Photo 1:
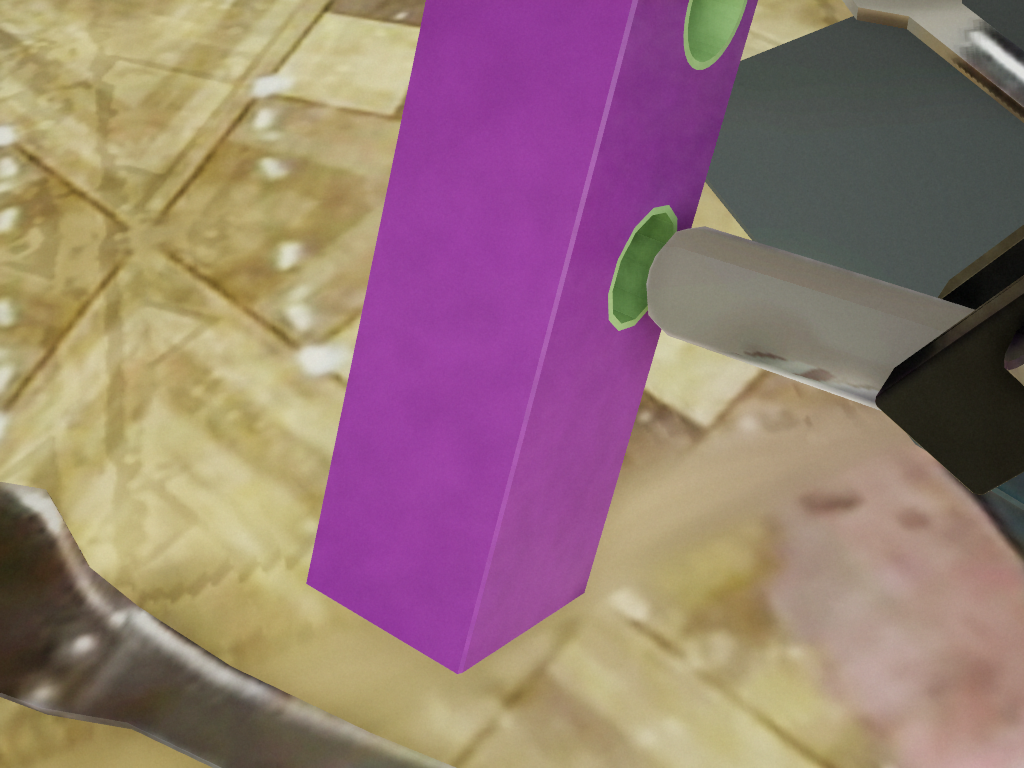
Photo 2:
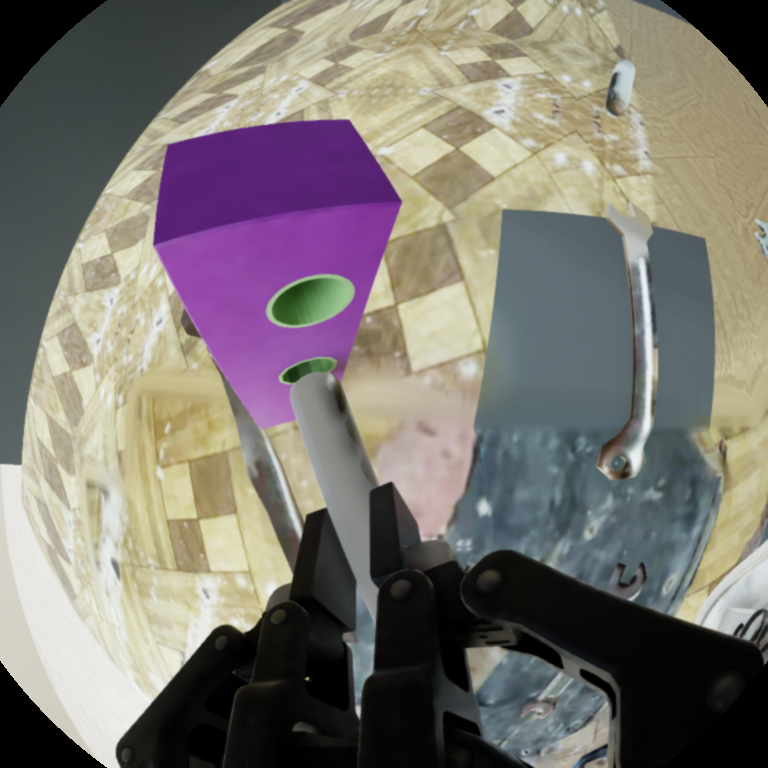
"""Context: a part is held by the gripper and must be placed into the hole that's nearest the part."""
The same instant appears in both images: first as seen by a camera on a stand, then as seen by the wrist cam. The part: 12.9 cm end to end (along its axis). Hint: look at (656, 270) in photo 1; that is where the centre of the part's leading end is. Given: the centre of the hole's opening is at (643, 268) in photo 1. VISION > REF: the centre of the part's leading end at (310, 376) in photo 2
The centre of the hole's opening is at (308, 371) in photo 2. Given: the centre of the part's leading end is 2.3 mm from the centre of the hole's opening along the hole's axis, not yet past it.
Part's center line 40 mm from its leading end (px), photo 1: (872, 344)
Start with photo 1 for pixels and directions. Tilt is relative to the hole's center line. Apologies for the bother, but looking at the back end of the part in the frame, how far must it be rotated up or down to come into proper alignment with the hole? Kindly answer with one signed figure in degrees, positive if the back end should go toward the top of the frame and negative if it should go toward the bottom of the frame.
-2.9°
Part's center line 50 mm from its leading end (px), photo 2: (356, 506)
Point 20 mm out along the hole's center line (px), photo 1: (744, 309)
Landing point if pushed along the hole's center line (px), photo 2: (308, 370)
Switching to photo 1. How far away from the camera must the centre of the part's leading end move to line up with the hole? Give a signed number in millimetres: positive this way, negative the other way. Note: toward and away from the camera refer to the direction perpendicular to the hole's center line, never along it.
-0.1
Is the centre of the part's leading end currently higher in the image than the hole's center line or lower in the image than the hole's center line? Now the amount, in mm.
Higher, 0.5 mm
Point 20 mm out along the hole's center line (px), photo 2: (323, 421)
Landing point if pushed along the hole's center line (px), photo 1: (645, 265)
